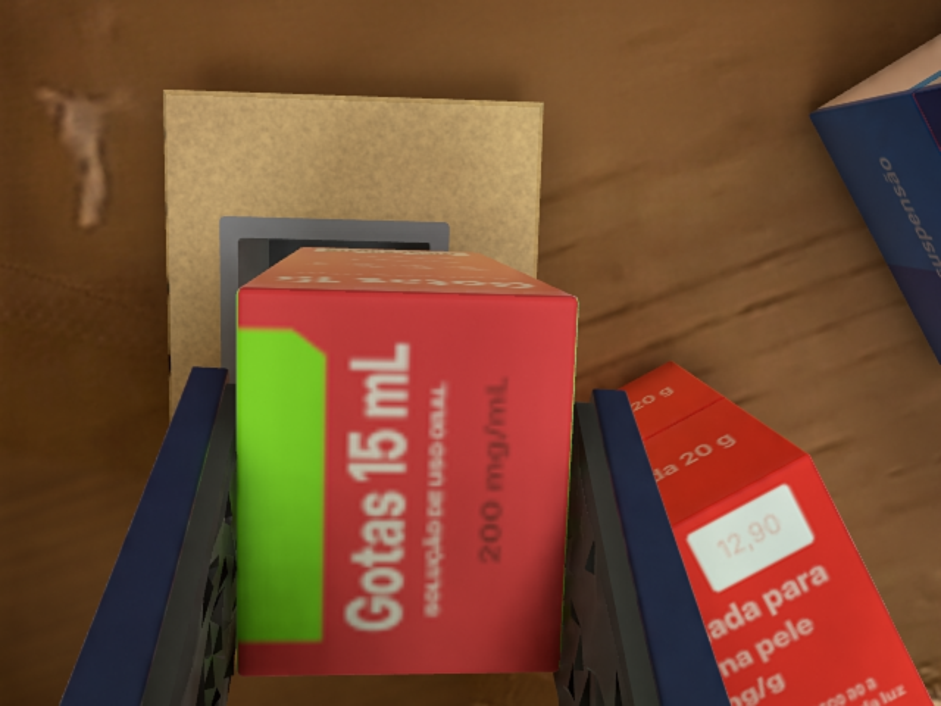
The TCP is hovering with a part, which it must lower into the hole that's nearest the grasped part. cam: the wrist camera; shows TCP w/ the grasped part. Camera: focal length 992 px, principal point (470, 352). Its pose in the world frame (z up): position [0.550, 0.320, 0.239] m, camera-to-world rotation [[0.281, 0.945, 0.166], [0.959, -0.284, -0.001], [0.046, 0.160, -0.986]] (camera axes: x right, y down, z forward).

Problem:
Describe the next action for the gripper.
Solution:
Swing the part's tail end 3° left, pivoting on its leading end. Move the part 11.3 mm left. Then push it straight in.
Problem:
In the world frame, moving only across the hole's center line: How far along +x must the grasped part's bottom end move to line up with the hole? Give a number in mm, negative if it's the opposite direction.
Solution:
-2.1
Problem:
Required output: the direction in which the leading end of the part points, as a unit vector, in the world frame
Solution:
[-0.01, -0.06, -1.00]
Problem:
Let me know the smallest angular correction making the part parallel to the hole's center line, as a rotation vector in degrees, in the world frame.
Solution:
[3, 0, 0]
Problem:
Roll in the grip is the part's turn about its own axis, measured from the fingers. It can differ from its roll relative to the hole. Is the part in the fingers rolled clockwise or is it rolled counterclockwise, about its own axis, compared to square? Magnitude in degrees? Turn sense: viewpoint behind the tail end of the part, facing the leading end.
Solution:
Counterclockwise, 2°
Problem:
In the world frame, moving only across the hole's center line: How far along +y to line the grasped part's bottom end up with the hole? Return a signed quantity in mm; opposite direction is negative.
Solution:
-11.1
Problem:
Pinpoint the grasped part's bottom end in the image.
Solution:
(388, 355)
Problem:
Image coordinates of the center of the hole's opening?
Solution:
(334, 350)
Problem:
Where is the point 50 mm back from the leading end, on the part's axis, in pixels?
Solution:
(395, 411)
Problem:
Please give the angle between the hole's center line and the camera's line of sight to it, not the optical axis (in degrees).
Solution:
10°
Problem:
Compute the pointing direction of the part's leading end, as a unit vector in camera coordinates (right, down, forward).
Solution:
[-0.10, -0.15, 0.98]
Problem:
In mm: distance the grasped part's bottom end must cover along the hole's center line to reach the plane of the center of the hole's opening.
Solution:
Hard to tell when looking along the axis: probably 3 to 24 mm. A side view would settle it.
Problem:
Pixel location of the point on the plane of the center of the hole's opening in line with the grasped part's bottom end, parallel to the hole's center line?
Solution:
(391, 345)
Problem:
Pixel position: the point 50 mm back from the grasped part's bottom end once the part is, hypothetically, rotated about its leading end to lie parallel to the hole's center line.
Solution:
(375, 415)
